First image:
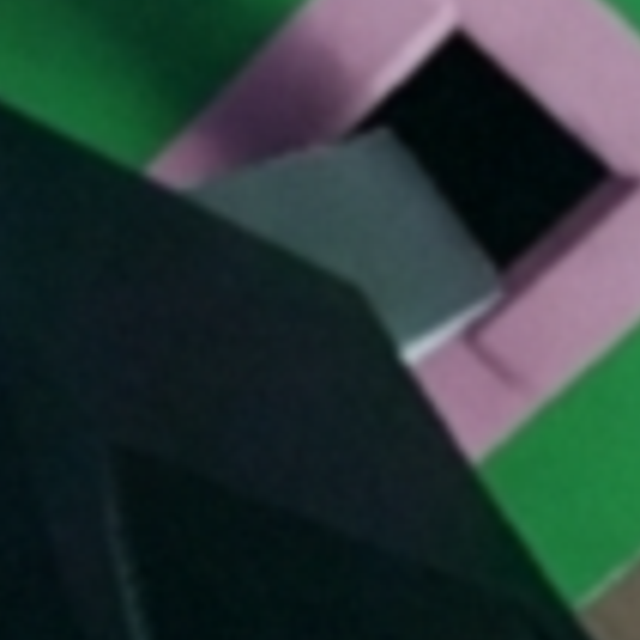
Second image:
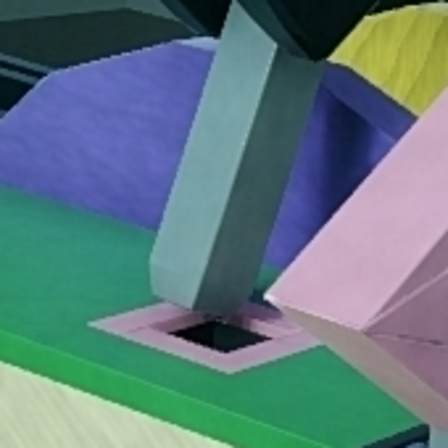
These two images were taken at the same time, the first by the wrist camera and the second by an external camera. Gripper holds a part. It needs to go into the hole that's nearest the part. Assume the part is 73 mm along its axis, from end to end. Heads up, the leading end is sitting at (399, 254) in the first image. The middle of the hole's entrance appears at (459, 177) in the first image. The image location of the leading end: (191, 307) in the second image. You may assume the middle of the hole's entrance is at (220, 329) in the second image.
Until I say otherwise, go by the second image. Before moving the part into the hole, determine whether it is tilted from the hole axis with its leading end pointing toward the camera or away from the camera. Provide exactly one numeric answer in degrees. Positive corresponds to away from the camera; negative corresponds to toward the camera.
-13
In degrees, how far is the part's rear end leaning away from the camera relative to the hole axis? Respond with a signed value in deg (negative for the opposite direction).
13
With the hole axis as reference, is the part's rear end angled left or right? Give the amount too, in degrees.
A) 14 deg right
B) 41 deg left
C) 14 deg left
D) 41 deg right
A
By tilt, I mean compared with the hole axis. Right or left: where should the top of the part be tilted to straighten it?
left
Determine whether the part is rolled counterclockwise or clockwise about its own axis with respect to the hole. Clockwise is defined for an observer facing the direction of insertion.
Clockwise
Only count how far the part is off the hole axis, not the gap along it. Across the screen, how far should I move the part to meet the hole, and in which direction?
3.9 mm to the right
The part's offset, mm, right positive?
-3.9 mm
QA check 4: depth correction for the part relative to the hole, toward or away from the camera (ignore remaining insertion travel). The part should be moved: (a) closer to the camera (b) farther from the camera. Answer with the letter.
a
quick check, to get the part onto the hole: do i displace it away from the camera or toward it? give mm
toward the camera, 2.8 mm
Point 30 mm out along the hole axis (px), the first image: (372, 475)
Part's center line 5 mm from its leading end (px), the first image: (365, 269)
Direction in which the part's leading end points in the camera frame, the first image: [0.39, -0.06, 0.92]
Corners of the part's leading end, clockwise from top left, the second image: (145, 293), (190, 303), (236, 321), (191, 311)
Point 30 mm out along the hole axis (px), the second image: (235, 96)
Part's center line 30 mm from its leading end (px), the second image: (263, 82)
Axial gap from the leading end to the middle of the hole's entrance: 1.7 mm
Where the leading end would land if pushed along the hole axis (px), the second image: (190, 320)
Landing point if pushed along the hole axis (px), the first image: (403, 240)
